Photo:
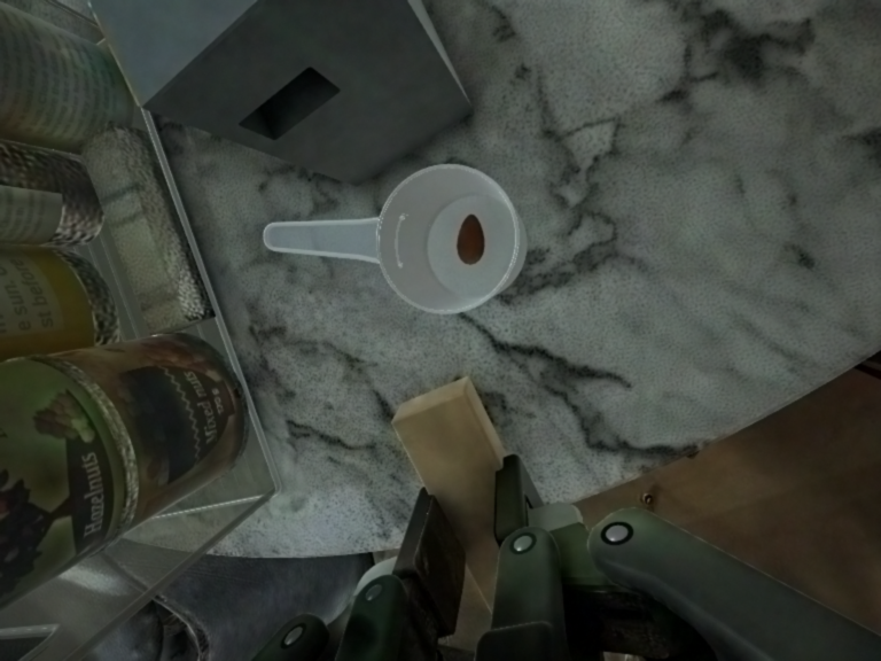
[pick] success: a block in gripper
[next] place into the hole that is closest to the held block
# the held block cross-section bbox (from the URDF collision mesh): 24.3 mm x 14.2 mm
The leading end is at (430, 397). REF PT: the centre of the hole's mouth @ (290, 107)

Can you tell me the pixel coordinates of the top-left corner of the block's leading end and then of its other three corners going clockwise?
(400, 403), (468, 374), (465, 391), (389, 422)
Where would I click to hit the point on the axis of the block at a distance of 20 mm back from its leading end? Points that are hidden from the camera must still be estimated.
(458, 454)
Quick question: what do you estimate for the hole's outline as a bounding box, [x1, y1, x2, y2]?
[236, 65, 341, 140]
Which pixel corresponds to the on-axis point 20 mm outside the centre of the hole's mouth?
(322, 173)
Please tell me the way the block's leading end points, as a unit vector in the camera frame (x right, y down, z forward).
[-0.43, -0.89, -0.14]
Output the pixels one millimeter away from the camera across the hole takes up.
2.3
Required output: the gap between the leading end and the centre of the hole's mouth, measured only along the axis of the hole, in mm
89.9
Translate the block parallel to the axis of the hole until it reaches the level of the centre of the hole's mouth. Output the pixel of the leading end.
(299, 126)
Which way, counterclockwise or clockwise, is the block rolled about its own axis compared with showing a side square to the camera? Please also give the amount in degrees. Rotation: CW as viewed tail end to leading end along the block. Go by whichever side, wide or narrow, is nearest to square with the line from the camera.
18.1° counterclockwise
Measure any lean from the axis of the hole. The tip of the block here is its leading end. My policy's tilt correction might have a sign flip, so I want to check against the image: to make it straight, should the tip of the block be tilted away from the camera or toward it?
The tip should be tilted away from the camera.
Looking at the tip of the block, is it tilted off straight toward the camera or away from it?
Toward
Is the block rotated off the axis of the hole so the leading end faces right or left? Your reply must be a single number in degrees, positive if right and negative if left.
-1.0
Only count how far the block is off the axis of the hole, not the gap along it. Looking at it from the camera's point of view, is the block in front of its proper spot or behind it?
behind
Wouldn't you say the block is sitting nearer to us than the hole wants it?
No
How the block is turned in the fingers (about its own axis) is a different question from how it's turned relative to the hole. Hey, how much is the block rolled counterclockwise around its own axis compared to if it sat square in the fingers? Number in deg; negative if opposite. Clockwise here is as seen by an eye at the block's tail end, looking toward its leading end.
0.0
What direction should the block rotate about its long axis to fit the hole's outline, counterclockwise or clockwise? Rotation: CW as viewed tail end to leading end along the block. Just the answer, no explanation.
counterclockwise
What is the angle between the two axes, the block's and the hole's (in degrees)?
7.4
